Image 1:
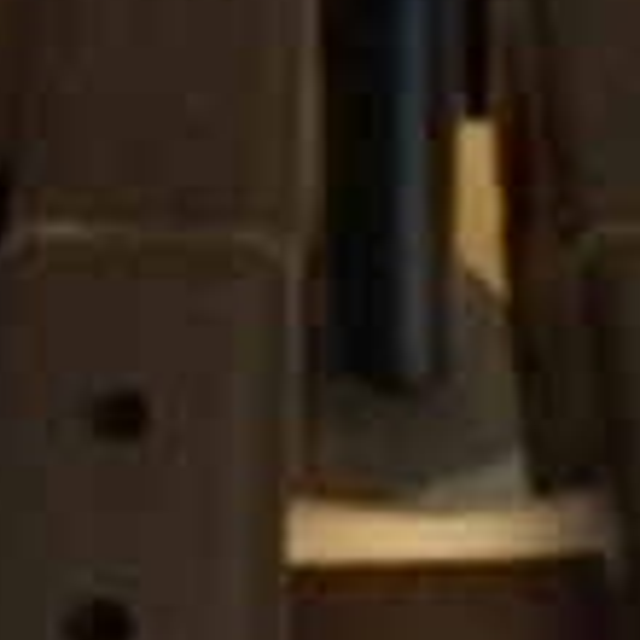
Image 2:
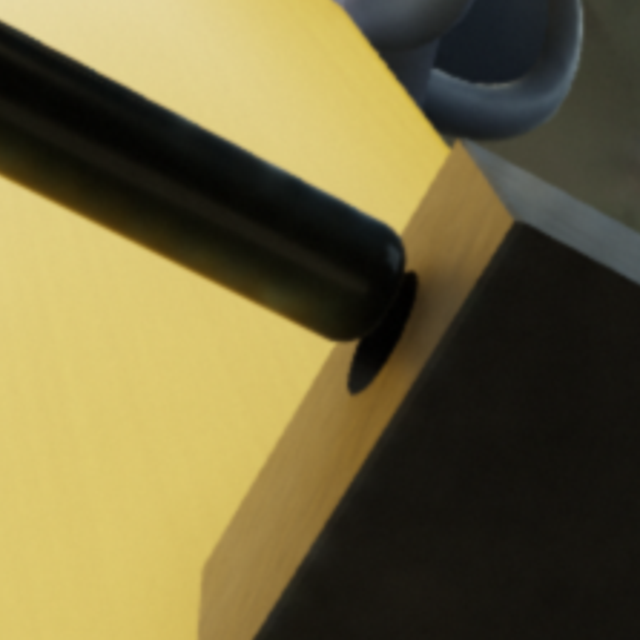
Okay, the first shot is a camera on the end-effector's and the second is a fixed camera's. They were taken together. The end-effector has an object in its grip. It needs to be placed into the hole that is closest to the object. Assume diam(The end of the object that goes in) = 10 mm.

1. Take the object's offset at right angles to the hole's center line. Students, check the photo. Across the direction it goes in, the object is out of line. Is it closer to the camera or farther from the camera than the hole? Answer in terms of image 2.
Closer
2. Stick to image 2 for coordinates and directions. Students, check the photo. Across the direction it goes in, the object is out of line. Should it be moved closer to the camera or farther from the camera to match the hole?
Farther
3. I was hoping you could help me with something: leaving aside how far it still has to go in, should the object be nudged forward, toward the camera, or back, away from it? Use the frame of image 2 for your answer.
back
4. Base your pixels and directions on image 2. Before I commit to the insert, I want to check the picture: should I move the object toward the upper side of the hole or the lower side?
Move it toward the lower side in the picture.
